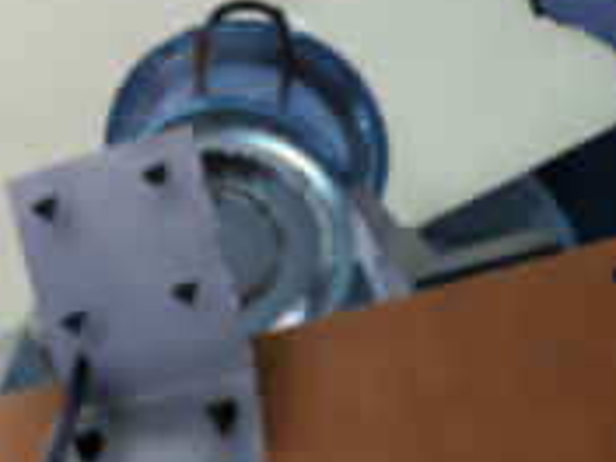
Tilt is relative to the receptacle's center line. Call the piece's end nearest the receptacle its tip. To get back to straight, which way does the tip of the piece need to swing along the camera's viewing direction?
Toward the camera
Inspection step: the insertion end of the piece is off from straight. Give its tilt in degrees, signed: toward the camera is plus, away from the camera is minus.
-4°
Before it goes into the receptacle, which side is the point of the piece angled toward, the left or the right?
It's angled toward the left.
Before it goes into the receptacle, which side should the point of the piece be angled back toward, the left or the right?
It should be angled back toward the right.
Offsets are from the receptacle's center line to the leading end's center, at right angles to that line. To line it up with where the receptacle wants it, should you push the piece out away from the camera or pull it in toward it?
Pull in
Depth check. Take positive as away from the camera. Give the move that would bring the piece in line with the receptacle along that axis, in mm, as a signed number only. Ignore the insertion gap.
-4.4
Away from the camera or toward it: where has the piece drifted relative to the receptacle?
Away from it
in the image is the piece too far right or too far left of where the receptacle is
too far left
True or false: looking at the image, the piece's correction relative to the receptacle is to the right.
True
